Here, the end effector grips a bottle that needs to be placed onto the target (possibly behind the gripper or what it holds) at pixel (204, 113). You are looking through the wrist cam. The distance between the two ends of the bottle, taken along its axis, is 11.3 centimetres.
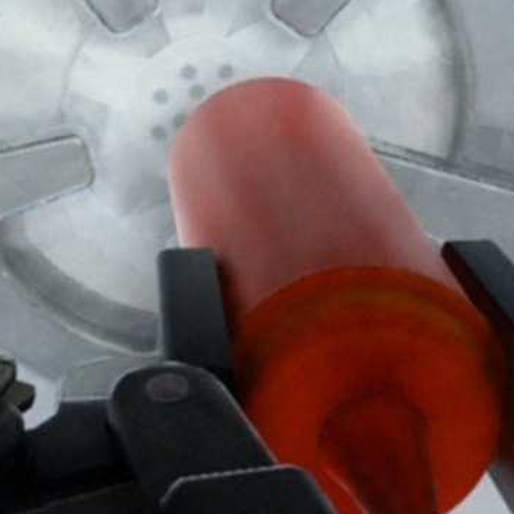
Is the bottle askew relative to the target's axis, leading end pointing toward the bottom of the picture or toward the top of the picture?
Up
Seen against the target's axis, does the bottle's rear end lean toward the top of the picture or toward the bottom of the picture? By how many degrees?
Down, 6 degrees
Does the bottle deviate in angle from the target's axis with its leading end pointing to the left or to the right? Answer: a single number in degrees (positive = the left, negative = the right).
0
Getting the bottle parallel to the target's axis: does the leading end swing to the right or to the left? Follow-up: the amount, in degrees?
0 degrees
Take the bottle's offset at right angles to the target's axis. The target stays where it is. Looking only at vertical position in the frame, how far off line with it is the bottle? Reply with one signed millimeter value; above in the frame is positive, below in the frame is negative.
-6.9 mm
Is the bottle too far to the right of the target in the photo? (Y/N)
Y
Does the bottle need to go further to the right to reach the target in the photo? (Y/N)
N
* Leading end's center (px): (265, 168)
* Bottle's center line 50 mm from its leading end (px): (309, 281)
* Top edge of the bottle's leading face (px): (270, 74)
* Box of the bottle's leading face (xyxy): [168, 74, 363, 257]
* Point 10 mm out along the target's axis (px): (208, 122)
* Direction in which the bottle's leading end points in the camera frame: [0.05, -0.28, 0.96]
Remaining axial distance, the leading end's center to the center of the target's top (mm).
Can't tell exactly from nearly end-on: roughly 12 to 37 mm. A look from the side would help.
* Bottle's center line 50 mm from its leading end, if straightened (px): (309, 244)
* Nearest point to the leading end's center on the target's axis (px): (212, 130)
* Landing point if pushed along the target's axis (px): (253, 148)
